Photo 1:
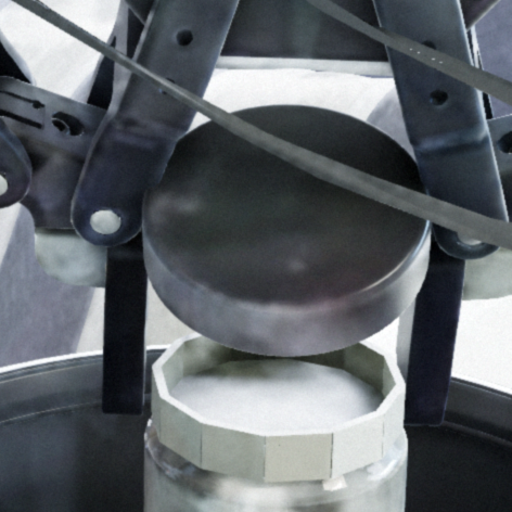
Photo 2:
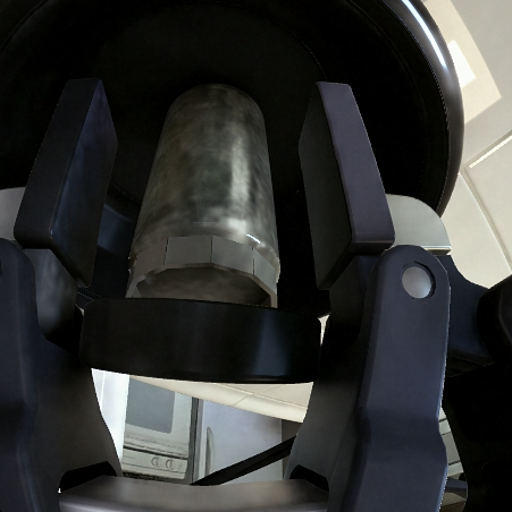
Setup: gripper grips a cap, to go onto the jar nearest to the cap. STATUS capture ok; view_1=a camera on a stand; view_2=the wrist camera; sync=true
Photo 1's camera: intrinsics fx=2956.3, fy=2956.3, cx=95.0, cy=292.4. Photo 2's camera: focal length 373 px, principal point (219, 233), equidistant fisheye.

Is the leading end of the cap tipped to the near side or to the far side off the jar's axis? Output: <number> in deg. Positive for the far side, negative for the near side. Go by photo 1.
22

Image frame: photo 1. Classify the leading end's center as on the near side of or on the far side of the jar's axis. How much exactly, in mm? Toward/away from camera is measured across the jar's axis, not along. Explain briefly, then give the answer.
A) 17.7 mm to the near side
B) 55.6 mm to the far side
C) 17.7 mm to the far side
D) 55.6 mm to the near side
Photo 1: leading end at (285, 249), jar at (278, 375)
Photo 2: leading end at (202, 320), jar at (201, 309)
Let g be the gap along the axis, d the offset away from photo 1's camera, and s the offset to the right in photo 1
s ≈ 0.6 mm
In photo 1 it looks 19.6 mm out along the axis: 0.89 g + 0.46 d = 19.6
In photo 2 it looks 2.0 mm out along the axis: 0.86 g - 0.51 d - 0.01 s = 2.0
Solving: g = 12.9 mm, d = 17.7 mm
Answer: C

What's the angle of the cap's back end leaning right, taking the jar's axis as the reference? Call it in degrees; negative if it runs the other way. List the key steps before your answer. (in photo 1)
Leading end at (285, 249)
10 mm back along its center line: (286, 205)
If it were straight, that would be at (287, 191)
The difference has a component of 0.7 px left
At about 6.49 px/mm, that's 0.7 / 6.49 = 0.1 mm
Its back end leans asin(0.1 / 10) = 1° that way, so its leading end points right
Answer: -1

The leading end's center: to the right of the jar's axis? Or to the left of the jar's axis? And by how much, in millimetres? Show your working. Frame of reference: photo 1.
Leading end at (285, 249), jar at (278, 375)
Gap along the axis ≈ 12.9 mm
Pushed straight on, it lands at (283, 323)
Its miss has a component of 3.7 px right
Scale that way ≈ 6.44 px/mm
Offset = 3.7 / 6.44 = 0.6 mm
Answer: 0.6 mm right
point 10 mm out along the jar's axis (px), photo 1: (279, 316)
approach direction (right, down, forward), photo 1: [0.00, 0.90, 0.44]
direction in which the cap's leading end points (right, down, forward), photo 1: [0.04, 0.67, 0.74]
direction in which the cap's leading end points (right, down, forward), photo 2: [0.06, -0.93, 0.35]
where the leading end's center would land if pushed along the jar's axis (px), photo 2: (205, 266)

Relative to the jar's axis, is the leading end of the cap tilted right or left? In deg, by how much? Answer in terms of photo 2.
0°

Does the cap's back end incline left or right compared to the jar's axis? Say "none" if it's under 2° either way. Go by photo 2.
none
